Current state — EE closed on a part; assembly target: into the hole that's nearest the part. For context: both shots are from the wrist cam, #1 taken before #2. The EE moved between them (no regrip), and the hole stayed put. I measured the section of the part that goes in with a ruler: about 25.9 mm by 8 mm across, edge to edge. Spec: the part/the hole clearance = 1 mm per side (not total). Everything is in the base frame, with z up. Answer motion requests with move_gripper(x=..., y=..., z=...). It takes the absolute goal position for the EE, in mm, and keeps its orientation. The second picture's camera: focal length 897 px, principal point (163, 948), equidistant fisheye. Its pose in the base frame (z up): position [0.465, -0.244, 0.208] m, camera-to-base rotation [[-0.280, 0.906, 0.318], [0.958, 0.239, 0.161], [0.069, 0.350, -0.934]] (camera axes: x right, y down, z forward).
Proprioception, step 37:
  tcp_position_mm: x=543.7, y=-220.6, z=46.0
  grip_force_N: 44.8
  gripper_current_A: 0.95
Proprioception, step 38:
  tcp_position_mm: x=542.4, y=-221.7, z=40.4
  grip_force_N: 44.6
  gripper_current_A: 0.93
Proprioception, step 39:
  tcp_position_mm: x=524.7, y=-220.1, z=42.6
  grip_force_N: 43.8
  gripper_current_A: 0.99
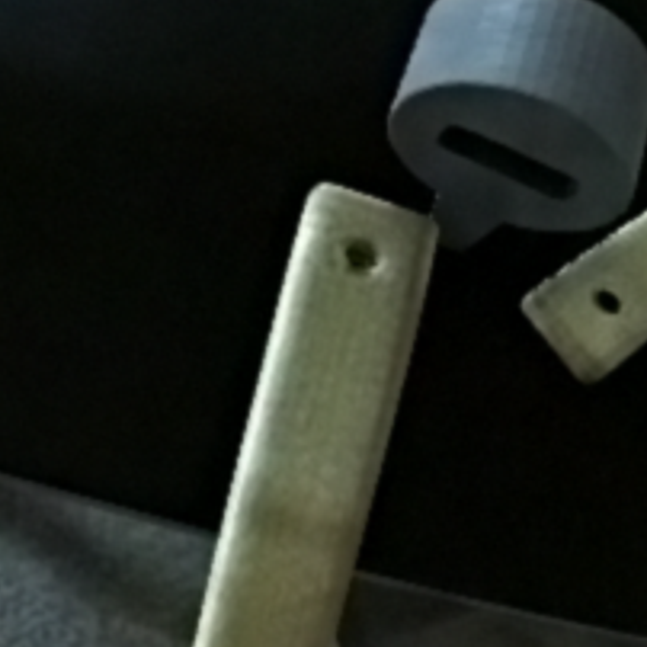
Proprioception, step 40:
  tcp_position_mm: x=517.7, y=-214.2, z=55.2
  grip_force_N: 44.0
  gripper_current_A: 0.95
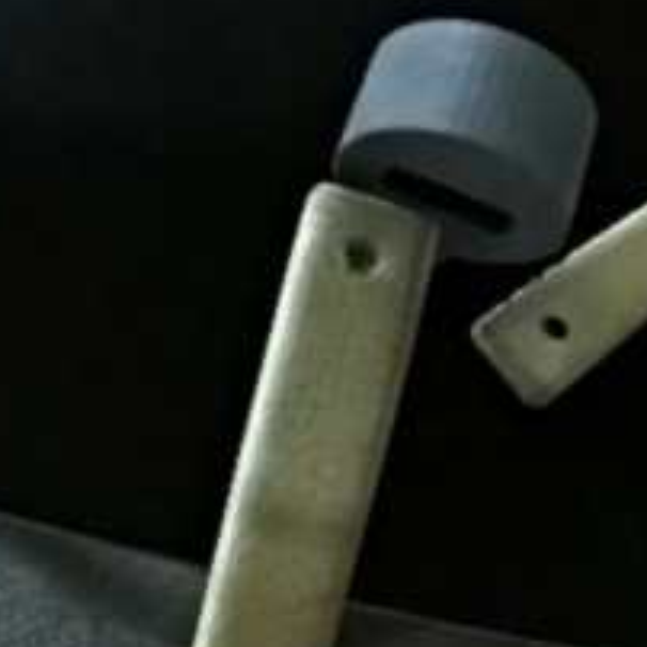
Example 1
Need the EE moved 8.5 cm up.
move_gripper(x=517.7, y=-214.2, z=140.2)
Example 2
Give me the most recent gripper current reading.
0.95 A
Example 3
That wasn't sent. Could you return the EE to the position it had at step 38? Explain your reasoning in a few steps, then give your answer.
Now at x=517.7, y=-214.2, z=55.2
Move by x=24.7, y=-7.5, z=-14.8
x: 517.7 + 24.7 = 542.4
y: -214.2 - 7.5 = -221.7
z: 55.2 - 14.8 = 40.4
Answer: move_gripper(x=542.4, y=-221.7, z=40.4)
